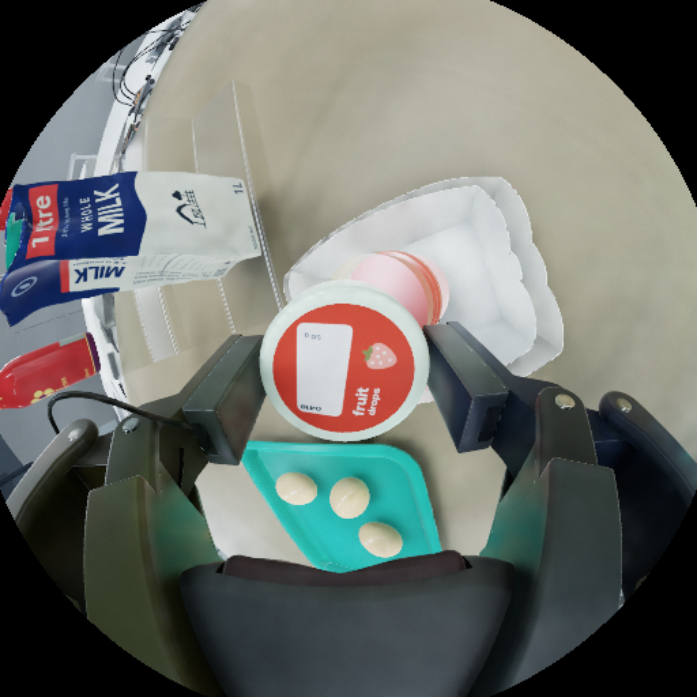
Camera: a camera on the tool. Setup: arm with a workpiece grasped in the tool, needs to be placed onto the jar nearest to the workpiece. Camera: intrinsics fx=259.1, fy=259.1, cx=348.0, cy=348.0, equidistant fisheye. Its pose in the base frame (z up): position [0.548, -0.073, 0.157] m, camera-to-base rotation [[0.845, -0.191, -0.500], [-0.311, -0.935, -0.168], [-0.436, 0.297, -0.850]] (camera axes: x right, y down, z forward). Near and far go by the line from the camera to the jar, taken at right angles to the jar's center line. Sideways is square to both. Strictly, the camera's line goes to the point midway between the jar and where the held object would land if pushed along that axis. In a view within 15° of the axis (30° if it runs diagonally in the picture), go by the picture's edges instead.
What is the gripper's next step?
Tilt the workpiece's tail end 15° up in the image and 22° away from the camera, pivoting on its leading end. Move the workpiece 10 mm up in the image and 10 mm toward the camera. Then push it straight on.
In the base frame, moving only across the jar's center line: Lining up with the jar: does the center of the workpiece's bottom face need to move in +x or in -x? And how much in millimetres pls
7 mm +x
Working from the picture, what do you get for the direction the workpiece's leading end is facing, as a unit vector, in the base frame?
[-0.41, 0.17, -0.90]
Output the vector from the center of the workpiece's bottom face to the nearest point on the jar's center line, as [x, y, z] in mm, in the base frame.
[7.2, 11.7, 0.0]
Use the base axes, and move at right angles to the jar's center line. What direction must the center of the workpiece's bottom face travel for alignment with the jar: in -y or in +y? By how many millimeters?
12 mm +y
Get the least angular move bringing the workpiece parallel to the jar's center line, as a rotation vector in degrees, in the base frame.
[-10, -24, 0]
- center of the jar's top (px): (371, 310)
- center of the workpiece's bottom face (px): (344, 354)
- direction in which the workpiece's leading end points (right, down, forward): [-0.01, -0.34, 0.94]
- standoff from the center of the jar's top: 20 mm
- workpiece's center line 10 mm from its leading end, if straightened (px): (331, 364)
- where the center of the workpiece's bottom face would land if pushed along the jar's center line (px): (365, 340)
